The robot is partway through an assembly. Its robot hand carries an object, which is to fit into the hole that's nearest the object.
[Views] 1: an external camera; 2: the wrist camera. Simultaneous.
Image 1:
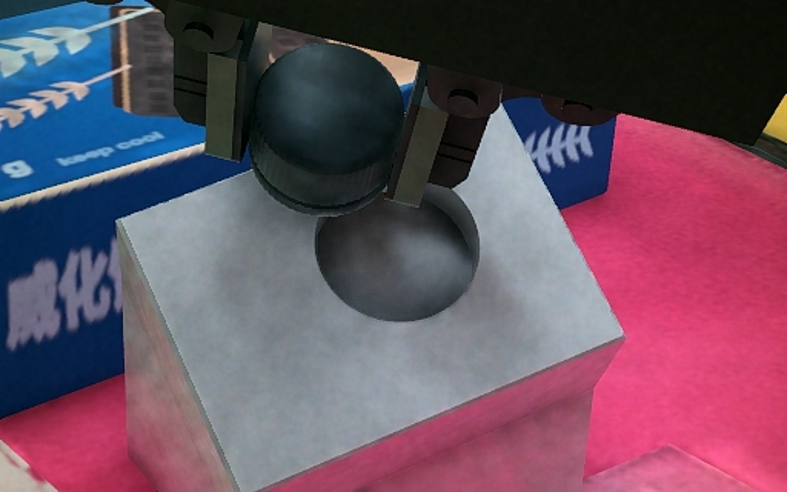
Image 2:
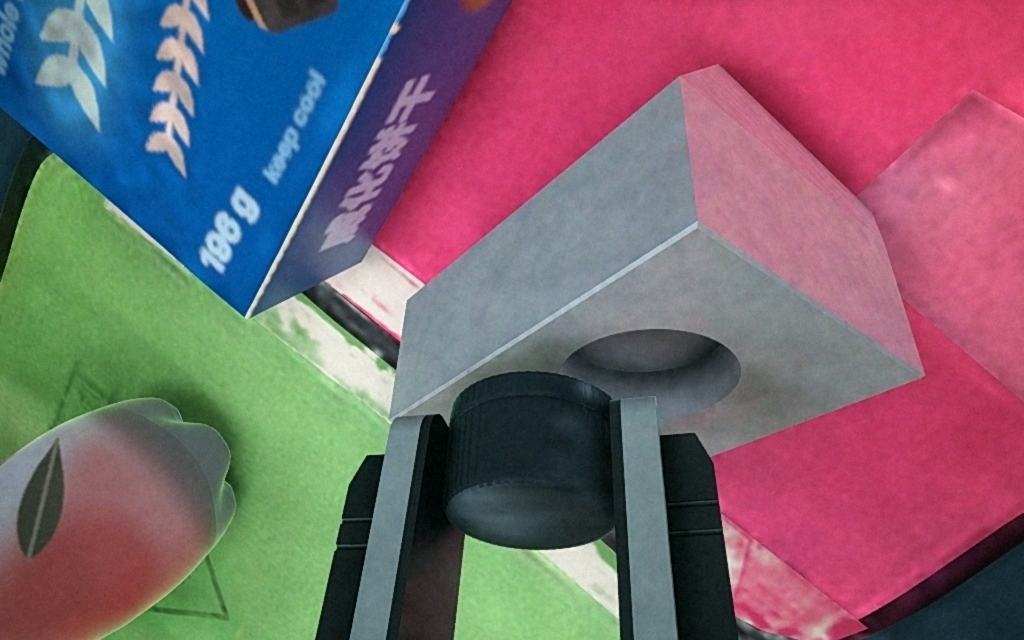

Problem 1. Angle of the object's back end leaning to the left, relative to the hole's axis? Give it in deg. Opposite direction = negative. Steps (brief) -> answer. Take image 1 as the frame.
Leading end at (322, 151)
10 mm back along its center line: (327, 125)
If it were straight, that would be at (326, 127)
The difference has a component of 0.5 px to the right
At about 5.43 px/mm, that's 0.5 / 5.43 = 0.1 mm
Its back end leans asin(0.1 / 10) = 1° that way, so its leading end points to the left
Final answer: -1
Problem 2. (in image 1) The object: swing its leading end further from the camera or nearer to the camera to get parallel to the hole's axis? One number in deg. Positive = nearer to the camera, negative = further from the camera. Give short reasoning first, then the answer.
If it were straight, the object would be seen about 26° from end-on
It's seen about 29° from end-on
Its back end leans 29 - 26 = 3° further from the camera, so its leading end points nearer to the camera
Final answer: -3
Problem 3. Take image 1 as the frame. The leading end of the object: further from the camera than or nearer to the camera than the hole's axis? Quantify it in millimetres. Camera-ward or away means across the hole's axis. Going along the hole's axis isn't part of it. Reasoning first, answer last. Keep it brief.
Image 1: leading end at (322, 151), hole at (397, 243)
Image 2: leading end at (536, 415), hole at (648, 379)
Let g be the gap along the axis, d the offset away from image 1's camera, and s the offset to the right in image 1
s ≈ -17.7 mm
In image 1 it looks 13.2 mm out along the axis: 0.4 g + 0.91 d + 0.06 s = 13.2
In image 2 it looks 5.0 mm out along the axis: 0.87 g - 0.5 d - 0.05 s = 5.0
Solving: g = 11.0 mm, d = 10.9 mm
Final answer: further, 10.9 mm
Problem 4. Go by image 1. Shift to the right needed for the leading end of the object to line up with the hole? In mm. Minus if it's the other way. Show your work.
Leading end at (322, 151), hole at (397, 243)
Gap along the axis ≈ 10.9 mm
Pushed straight in, it lands at (318, 176)
Its miss has a component of 91.1 px to the left
Scale that way ≈ 5.15 px/mm
Offset = 91.1 / 5.15 = 17.7 mm
Final answer: 17.7
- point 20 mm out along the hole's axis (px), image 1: (409, 201)
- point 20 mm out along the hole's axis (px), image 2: (655, 484)
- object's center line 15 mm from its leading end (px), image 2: (533, 500)
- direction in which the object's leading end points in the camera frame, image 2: [0.05, -0.79, 0.61]
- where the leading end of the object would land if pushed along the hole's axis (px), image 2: (538, 359)
